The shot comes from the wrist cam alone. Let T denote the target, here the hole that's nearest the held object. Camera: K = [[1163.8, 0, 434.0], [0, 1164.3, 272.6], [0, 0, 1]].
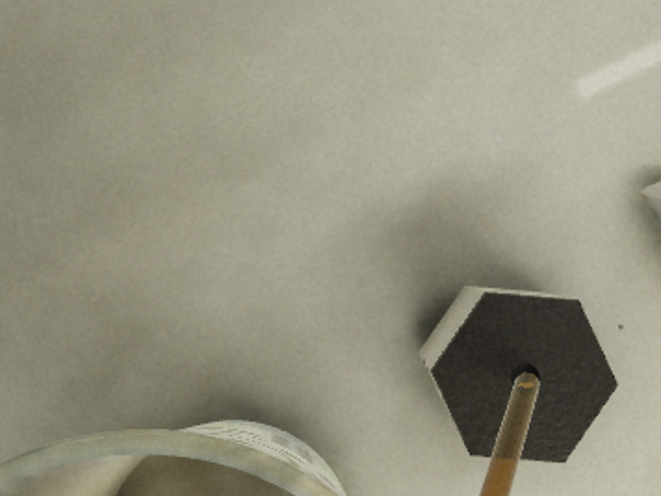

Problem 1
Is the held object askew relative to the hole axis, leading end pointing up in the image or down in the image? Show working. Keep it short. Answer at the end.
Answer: Leading end at x=527, y=382
30 mm back along its center line: x=506, y=455
If it were straight, that would be at x=553, y=401
The difference has a component of 55.9 px down in the image
At about 5.87 px/mm, that's 55.9 / 5.87 = 9.5 mm
Its back end leans asin(9.5 / 30) = 18° that way, so its leading end points up in the image
=> Up

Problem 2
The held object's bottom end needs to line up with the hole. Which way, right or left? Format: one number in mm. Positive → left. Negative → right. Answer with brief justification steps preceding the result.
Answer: Leading end at x=527, y=382, hole at x=525, y=378
Gap along the axis ≈ 3.9 mm
Pushed straight in, it lands at x=525, y=380
Its miss has a component of 0.1 px left
Scale that way ≈ 5.01 px/mm
Offset = 0.1 / 5.01 = 0.0 mm
=> 0.0

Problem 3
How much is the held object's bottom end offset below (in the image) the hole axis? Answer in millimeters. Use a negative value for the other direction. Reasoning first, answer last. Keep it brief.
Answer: Leading end at x=527, y=382, hole at x=525, y=378
Gap along the axis ≈ 3.9 mm
Pushed straight in, it lands at x=525, y=380
Its miss has a component of 2.1 px down in the image
Scale that way ≈ 5.04 px/mm
Offset = 2.1 / 5.04 = 0.4 mm
=> +0.4

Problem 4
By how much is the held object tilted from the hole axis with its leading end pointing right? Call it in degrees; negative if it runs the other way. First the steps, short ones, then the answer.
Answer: Leading end at x=527, y=382
30 mm back along its center line: x=506, y=455
If it were straight, that would be at x=553, y=401
The difference has a component of 44.6 px left
At about 5.84 px/mm, that's 44.6 / 5.84 = 7.6 mm
Its back end leans asin(7.6 / 30) = 15° that way, so its leading end points right
=> +15

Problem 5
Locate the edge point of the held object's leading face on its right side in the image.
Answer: x=540, y=383

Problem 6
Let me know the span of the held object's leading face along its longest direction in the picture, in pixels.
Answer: 25

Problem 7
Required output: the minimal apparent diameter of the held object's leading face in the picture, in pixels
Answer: 22

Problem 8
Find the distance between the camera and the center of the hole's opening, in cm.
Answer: 23.2 cm
